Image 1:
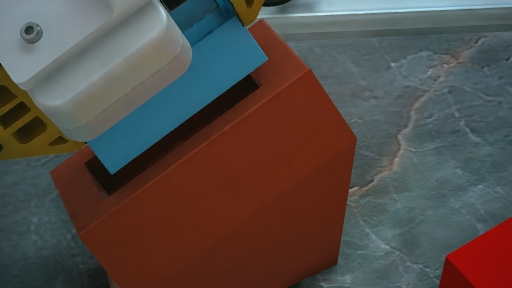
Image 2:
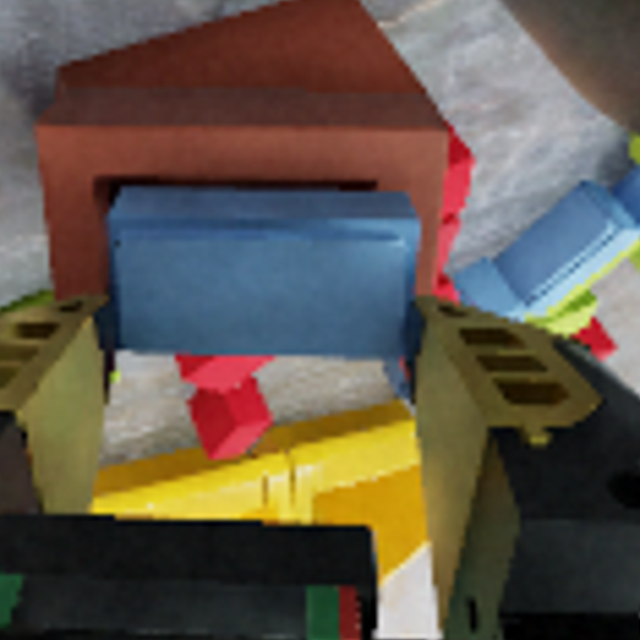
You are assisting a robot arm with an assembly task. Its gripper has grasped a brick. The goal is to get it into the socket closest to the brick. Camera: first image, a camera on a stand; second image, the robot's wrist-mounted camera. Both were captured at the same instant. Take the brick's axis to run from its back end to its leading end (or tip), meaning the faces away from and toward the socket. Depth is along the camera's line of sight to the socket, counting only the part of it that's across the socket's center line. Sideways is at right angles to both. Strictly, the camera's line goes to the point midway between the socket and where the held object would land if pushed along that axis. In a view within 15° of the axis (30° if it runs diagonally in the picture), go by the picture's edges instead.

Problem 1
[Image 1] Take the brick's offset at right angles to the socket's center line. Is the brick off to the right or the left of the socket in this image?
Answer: The right
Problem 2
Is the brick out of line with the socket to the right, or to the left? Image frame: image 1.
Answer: right
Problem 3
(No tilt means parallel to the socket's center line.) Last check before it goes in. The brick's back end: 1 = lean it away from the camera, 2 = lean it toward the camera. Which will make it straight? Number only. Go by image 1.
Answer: 2
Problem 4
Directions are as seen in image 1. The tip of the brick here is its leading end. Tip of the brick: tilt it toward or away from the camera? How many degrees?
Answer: Away, 4°
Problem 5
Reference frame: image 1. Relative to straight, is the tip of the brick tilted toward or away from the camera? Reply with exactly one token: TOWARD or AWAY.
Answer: TOWARD
